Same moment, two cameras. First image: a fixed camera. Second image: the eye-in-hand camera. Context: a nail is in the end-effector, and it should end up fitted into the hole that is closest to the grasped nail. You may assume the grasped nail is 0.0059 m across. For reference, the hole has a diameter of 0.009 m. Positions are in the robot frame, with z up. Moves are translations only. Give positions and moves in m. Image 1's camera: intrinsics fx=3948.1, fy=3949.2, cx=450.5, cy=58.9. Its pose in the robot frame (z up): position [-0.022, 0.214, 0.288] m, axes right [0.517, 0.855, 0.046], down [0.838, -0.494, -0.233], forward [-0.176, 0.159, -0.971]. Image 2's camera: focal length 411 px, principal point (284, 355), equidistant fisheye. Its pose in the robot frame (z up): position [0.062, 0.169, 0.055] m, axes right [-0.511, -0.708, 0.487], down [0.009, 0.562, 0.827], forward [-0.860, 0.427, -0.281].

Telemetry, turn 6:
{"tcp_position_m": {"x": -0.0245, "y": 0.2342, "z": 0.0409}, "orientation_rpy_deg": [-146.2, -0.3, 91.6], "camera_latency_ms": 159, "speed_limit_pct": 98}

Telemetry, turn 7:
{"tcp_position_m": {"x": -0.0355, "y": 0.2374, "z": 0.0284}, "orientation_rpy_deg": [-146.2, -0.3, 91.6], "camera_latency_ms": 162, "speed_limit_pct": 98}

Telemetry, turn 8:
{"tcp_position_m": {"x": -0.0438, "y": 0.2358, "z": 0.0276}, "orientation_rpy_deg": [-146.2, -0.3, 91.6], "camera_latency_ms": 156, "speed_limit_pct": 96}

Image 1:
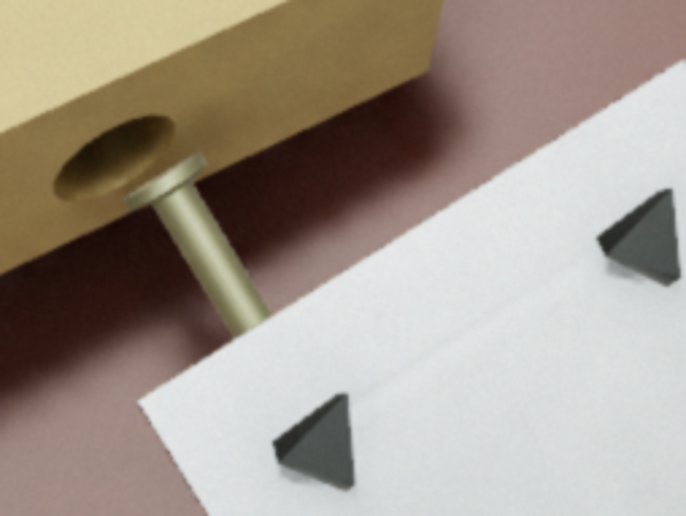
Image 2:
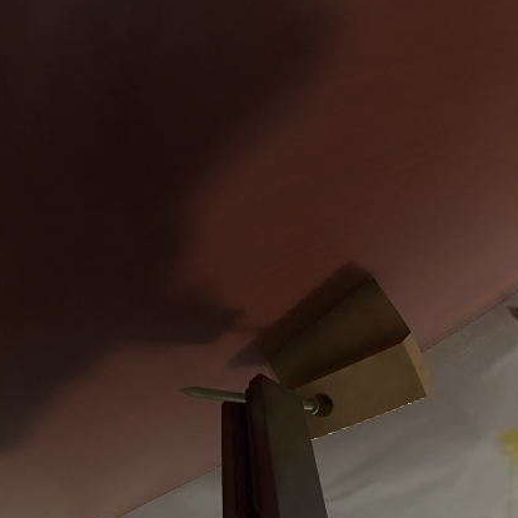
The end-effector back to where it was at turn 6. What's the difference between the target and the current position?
{"x": 0.0193, "y": -0.0016, "z": 0.0133}
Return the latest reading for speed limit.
96%
